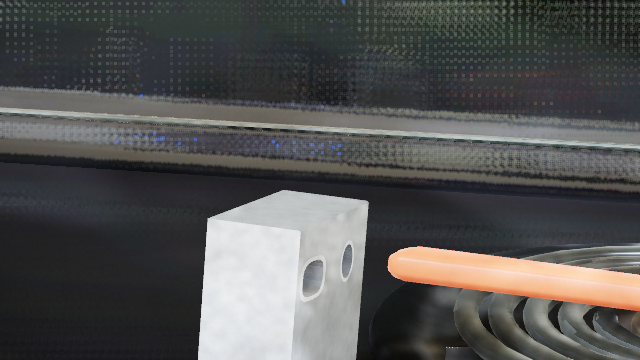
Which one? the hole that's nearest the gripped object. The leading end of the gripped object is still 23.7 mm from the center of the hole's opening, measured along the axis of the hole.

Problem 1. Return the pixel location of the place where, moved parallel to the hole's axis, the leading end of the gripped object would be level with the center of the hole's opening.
(311, 250)

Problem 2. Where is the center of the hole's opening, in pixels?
(313, 278)

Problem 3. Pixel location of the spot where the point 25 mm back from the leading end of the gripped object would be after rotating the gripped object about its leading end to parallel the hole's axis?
(482, 273)

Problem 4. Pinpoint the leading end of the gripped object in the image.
(393, 261)

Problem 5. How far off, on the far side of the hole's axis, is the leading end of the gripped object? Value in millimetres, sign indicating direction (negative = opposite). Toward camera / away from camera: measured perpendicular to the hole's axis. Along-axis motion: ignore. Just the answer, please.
-4.7

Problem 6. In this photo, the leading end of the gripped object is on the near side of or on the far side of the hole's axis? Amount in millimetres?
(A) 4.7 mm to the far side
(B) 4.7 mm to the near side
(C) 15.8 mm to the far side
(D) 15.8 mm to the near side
B

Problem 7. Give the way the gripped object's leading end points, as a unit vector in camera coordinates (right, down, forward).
[-0.90, -0.10, 0.43]

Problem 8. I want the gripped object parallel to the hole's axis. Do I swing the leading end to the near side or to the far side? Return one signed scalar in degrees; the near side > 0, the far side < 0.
+8
